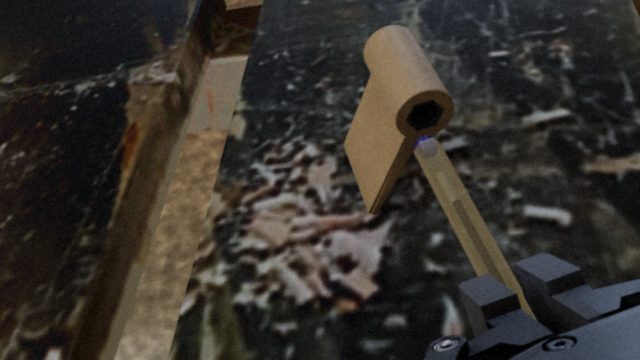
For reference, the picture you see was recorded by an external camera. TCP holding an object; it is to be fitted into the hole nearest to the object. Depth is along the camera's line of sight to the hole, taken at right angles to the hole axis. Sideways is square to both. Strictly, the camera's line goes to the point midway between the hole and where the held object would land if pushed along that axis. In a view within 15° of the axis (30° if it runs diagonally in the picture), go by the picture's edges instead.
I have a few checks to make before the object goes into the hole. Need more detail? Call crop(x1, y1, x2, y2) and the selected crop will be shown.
crop(370, 90, 520, 240)
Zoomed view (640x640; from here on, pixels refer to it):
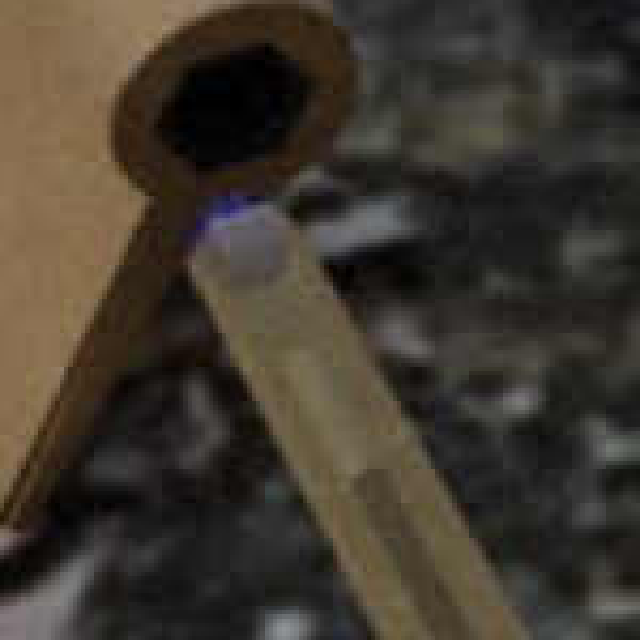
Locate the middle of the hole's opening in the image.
x=234, y=108
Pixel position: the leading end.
x=229, y=221
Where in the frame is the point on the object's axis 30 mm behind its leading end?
x=425, y=586
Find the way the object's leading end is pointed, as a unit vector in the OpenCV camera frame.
[-0.28, -0.75, 0.60]
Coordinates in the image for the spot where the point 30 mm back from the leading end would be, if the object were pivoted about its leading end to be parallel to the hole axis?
x=398, y=555
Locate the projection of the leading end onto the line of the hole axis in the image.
x=269, y=173
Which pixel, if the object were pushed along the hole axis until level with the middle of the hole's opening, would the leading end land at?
x=196, y=156
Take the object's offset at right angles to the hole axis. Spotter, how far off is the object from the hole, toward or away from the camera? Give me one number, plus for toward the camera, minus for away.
-2 mm
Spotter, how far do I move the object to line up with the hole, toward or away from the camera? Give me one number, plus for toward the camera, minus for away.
+2 mm
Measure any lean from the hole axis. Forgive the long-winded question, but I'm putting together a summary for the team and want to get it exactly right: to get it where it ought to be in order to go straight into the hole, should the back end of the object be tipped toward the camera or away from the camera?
Toward
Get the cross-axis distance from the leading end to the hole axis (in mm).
4 mm
